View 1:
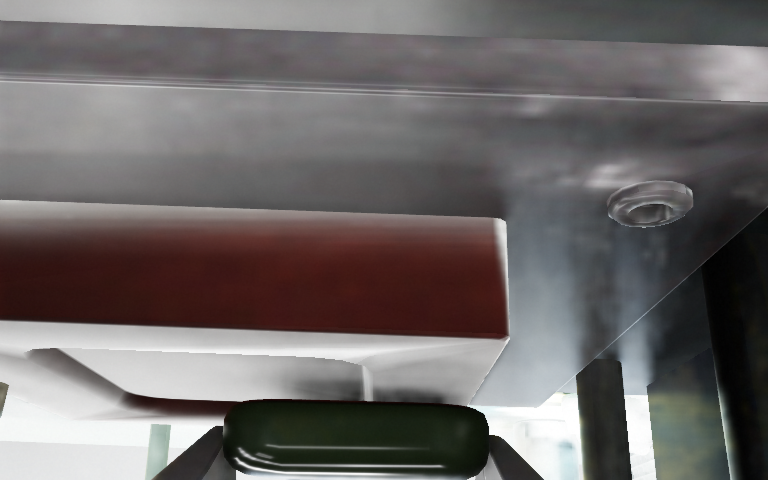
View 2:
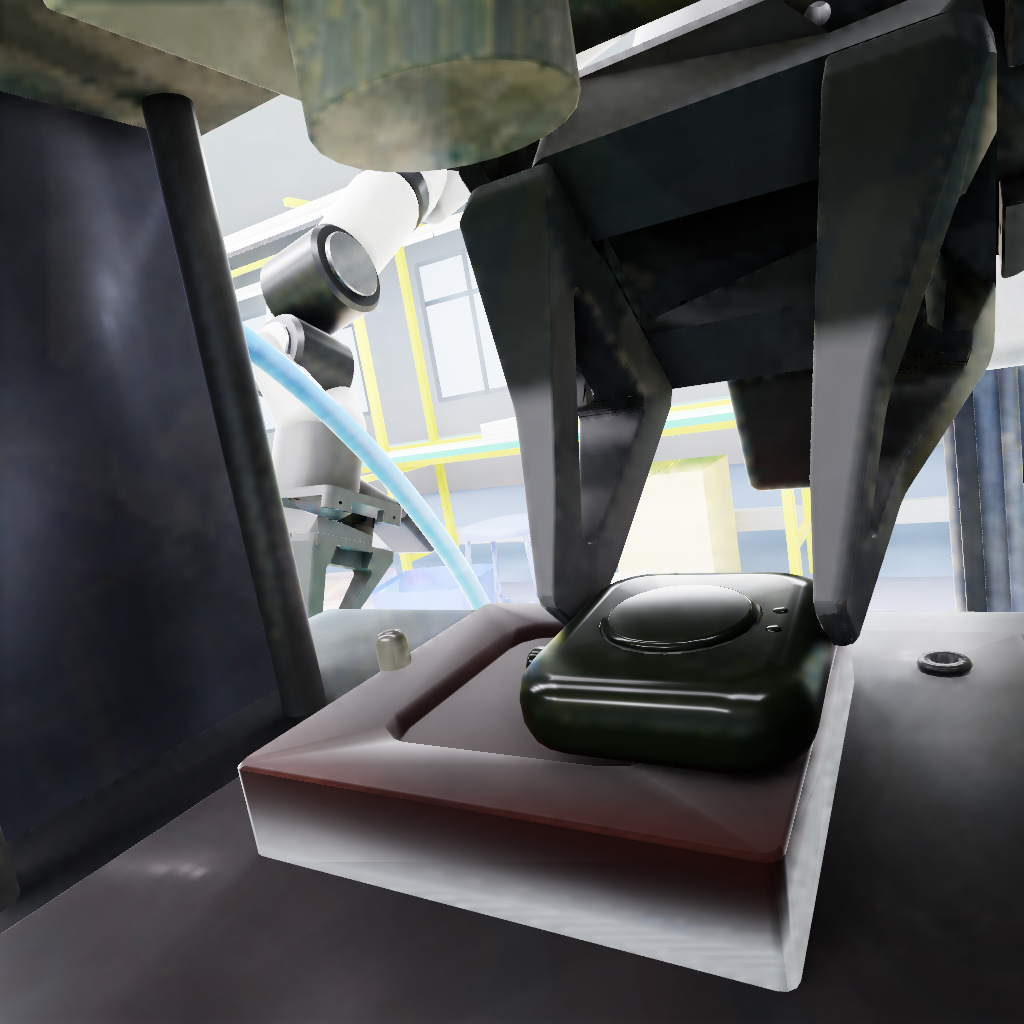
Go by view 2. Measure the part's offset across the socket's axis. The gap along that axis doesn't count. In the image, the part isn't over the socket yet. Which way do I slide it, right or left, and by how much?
Left, 18.2 mm
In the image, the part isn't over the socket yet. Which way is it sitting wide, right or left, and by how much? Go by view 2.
Right, 18.2 mm
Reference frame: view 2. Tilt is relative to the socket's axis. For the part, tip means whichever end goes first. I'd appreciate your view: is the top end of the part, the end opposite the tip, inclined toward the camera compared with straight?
Yes
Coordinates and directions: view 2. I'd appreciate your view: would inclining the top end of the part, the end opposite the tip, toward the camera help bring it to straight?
No
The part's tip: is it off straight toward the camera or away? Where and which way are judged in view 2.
Away, by 4°.
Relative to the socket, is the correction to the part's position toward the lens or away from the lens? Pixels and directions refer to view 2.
Away from the lens
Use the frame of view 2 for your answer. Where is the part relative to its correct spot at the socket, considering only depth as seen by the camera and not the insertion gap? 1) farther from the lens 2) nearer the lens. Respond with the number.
2
